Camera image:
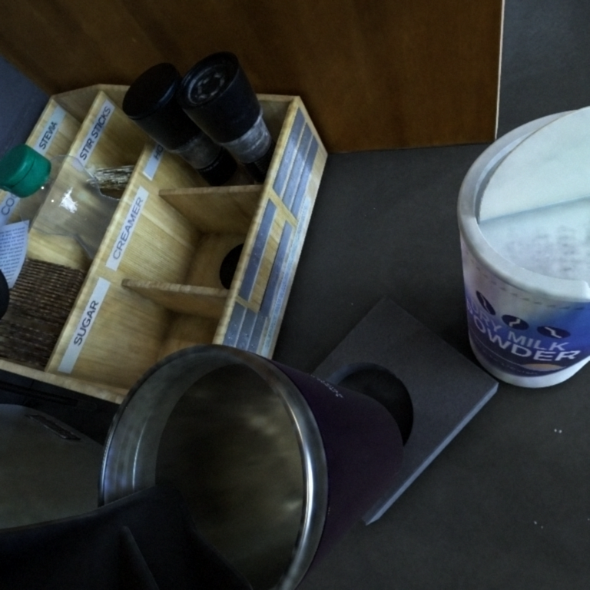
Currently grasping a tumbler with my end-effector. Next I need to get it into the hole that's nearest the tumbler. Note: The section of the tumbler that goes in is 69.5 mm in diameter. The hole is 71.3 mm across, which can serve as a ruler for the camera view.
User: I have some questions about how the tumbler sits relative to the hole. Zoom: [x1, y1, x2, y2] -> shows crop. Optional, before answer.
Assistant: [190, 270, 510, 590]
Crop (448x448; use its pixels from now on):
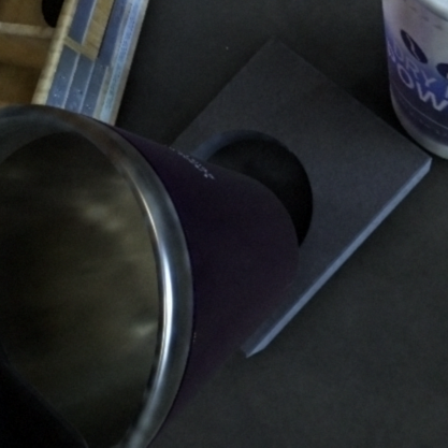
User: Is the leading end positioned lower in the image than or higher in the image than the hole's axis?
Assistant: Lower
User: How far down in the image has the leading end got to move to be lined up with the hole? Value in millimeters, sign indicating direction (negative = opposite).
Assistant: -22.9
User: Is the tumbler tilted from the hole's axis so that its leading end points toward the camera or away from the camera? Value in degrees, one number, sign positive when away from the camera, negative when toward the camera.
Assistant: -1
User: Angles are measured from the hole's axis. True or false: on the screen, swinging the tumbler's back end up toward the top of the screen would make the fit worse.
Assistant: False
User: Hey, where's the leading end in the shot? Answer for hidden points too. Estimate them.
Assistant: (226, 245)
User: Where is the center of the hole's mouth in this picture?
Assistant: (240, 198)
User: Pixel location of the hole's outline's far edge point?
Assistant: (177, 180)
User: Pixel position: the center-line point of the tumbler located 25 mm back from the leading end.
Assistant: (208, 249)
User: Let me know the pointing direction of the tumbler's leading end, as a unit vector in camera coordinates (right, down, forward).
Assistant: [0.44, 0.27, 0.85]
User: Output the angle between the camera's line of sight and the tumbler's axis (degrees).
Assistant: 19
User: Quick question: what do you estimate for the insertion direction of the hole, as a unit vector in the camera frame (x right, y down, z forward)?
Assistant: [0.40, 0.37, 0.84]
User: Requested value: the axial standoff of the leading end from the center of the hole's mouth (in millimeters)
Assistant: 15.7
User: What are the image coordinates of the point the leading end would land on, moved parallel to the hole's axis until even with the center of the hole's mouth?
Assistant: (235, 246)
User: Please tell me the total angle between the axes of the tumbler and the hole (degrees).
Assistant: 6
